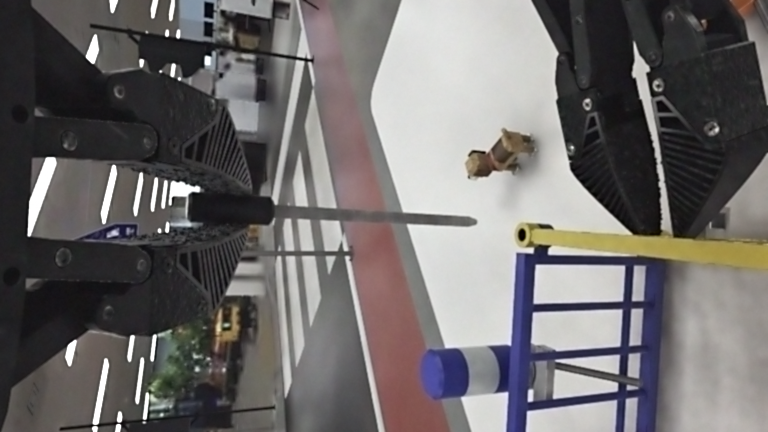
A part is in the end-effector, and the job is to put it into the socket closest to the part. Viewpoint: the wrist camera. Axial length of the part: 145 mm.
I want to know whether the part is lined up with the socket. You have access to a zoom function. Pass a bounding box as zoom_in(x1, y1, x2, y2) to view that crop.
zoom_in(410, 150, 570, 310)
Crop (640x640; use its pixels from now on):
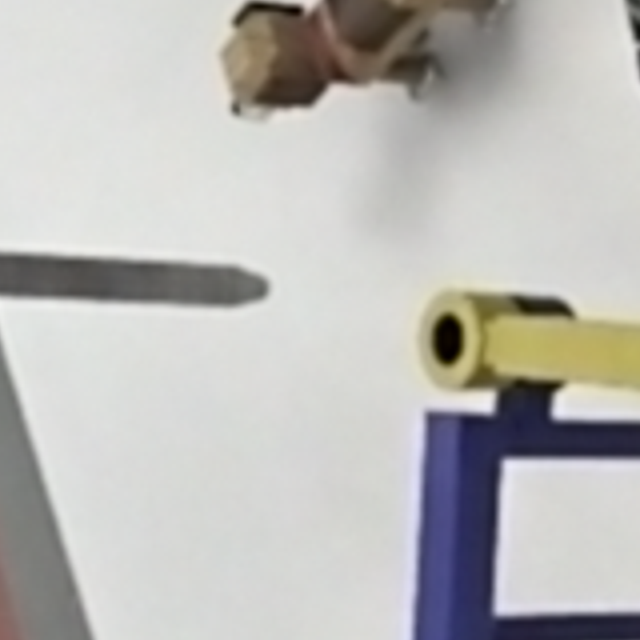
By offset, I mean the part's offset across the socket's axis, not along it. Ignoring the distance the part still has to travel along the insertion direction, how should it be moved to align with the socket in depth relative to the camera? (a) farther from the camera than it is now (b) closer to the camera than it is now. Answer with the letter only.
b
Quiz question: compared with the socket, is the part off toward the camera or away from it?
Away from it
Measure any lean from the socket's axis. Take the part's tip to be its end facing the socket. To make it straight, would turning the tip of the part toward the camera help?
Yes
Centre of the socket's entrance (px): (447, 339)
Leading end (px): (262, 288)
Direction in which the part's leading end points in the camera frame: [0.90, 0.05, 0.43]
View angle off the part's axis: 53.6°
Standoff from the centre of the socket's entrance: 26.9 mm
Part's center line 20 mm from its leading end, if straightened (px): (132, 282)
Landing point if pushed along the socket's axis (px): (427, 295)
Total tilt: 4.4°
